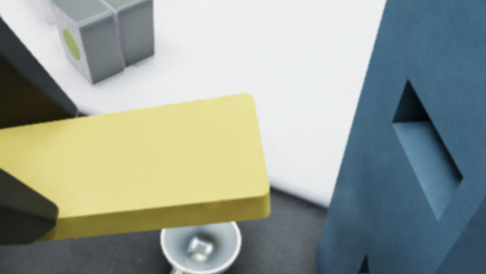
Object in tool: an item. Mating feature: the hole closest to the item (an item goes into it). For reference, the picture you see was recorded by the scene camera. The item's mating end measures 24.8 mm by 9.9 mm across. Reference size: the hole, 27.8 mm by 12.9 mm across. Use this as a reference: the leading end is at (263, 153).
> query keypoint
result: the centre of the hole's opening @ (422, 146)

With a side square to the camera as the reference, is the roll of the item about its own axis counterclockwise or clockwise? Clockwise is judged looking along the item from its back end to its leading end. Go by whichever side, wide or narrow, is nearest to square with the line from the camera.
Counterclockwise
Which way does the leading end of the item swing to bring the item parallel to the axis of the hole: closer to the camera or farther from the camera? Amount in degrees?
Farther, 6 deg
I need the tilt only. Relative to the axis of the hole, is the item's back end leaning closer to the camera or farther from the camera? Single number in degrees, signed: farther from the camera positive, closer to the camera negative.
6
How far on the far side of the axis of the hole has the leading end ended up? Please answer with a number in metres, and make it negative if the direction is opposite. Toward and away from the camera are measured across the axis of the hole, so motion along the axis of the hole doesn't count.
-0.0001
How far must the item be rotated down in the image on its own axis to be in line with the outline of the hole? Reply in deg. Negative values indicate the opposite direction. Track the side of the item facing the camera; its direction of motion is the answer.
-10
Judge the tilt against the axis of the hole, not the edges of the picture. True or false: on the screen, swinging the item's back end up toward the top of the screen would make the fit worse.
False
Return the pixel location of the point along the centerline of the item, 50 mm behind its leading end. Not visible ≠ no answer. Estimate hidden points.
(34, 182)
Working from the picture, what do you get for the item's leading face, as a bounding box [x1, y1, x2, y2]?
[254, 91, 272, 217]
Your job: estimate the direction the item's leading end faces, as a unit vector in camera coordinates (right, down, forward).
[0.98, -0.13, -0.15]
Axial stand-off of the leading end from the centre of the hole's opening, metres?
0.0318 m
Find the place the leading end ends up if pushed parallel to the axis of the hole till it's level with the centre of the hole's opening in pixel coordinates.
(422, 144)
